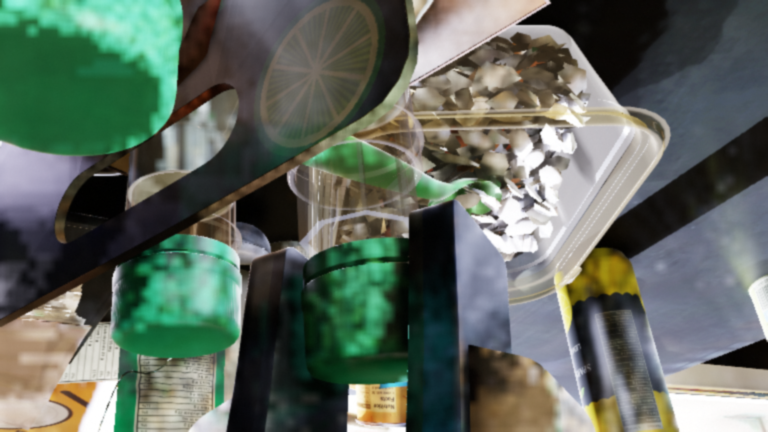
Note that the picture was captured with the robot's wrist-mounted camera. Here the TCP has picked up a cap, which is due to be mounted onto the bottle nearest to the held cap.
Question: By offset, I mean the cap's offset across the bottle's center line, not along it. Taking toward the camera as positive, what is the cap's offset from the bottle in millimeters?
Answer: -2 mm

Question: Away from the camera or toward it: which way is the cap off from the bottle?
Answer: away

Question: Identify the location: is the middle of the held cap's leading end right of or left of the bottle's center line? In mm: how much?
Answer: 2 mm right

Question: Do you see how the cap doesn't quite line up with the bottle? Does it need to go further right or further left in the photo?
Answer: It needs to go further left.

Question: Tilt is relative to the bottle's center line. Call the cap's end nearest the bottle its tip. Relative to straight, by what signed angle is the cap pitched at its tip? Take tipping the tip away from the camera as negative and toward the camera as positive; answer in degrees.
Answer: +5°

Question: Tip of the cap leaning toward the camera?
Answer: Yes
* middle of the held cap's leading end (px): [377, 265]
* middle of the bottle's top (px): [360, 241]
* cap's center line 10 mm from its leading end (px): [382, 323]
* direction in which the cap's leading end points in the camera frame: [-0.08, -0.91, 0.40]
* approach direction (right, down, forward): [-0.10, -0.87, 0.48]
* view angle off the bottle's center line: 63°
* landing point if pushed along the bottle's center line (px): [375, 244]
